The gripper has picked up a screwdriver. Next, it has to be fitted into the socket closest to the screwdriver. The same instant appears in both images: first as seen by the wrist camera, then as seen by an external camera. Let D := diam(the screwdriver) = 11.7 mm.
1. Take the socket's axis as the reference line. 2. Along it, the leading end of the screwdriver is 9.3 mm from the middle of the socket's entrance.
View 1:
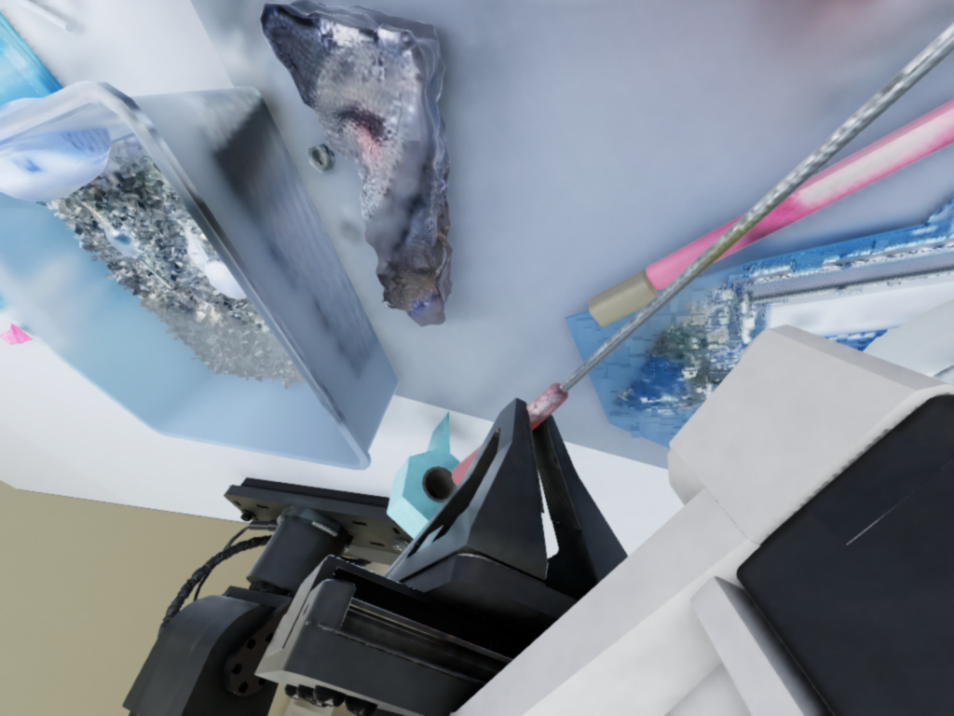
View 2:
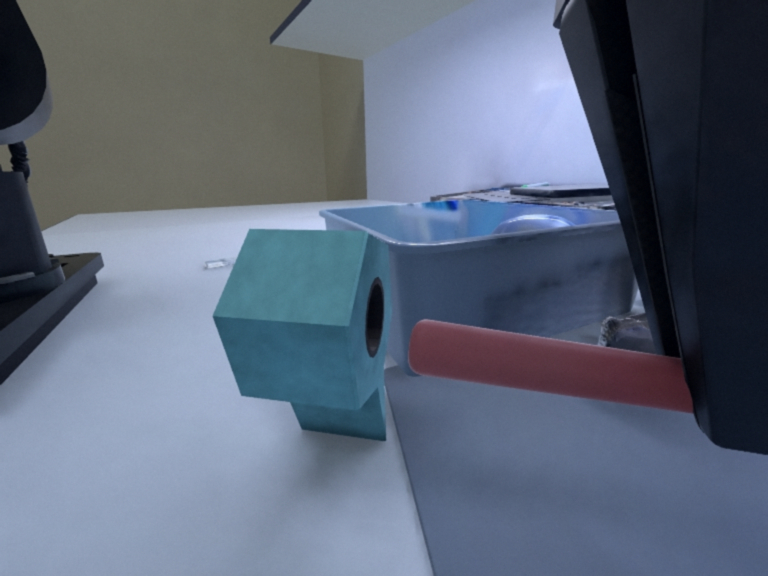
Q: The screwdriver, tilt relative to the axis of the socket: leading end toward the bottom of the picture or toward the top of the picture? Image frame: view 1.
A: down
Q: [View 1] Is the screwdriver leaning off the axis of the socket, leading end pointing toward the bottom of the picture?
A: yes
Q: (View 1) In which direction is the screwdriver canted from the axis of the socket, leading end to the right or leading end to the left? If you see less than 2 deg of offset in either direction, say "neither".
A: left
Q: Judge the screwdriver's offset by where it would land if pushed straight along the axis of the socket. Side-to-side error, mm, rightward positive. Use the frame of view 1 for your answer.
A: 7.6 mm
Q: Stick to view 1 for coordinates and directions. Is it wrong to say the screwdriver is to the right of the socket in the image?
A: No
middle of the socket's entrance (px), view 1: [439, 484]
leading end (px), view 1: [460, 478]
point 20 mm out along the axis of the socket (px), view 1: [454, 469]
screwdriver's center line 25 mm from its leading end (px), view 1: [484, 457]
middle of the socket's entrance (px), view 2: [375, 317]
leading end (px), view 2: [410, 345]
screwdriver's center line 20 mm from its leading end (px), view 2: [508, 360]
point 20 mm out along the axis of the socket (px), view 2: [462, 323]
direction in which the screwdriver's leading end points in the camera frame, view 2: [-0.97, -0.12, 0.22]
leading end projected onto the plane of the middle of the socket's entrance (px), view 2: [368, 341]
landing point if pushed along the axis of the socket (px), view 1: [453, 484]
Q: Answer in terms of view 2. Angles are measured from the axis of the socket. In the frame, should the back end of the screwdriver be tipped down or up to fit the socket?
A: up
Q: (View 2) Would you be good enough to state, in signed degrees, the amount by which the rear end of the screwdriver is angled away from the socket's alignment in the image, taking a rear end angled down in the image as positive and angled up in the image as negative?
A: +4°
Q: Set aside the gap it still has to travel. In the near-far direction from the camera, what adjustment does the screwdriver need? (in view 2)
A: Move it farther from the camera.
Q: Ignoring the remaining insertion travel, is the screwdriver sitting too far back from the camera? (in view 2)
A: No.
